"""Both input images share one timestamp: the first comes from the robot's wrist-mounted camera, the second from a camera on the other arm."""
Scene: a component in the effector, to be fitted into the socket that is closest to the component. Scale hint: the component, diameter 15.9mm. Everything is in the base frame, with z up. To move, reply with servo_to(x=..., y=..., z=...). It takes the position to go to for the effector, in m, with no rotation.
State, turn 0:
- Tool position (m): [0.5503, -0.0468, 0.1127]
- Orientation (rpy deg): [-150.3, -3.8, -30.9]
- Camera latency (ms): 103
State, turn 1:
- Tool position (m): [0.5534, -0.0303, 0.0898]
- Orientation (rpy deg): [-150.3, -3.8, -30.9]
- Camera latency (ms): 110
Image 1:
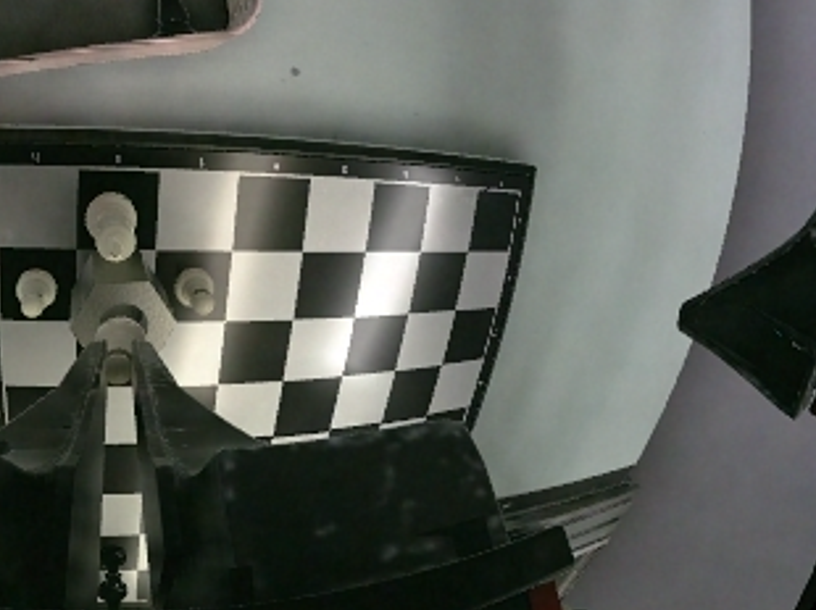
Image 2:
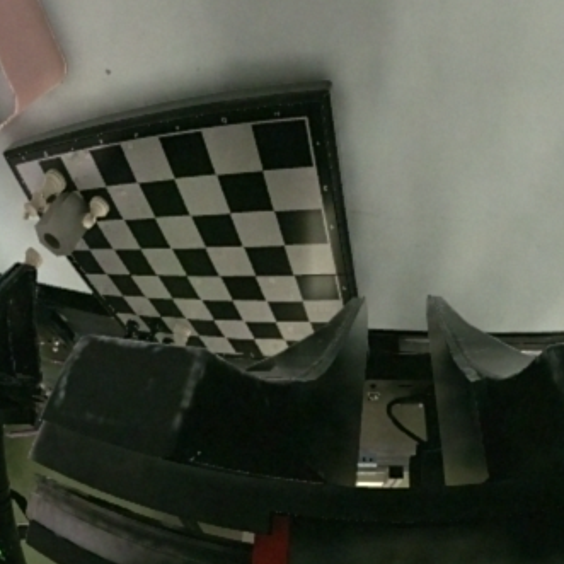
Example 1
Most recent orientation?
[-150.3, -3.8, -30.9]

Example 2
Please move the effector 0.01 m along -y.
servo_to(x=0.5534, y=-0.0403, z=0.0898)

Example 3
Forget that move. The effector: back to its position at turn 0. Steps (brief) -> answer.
Now at [0.5534, -0.0303, 0.0898]
Move by [-0.0031, -0.0165, 0.0229]
x: 0.5534 - 0.0031 = 0.5503
y: -0.0303 - 0.0165 = -0.0468
z: 0.0898 + 0.0229 = 0.1127
So: servo_to(x=0.5503, y=-0.0468, z=0.1127)
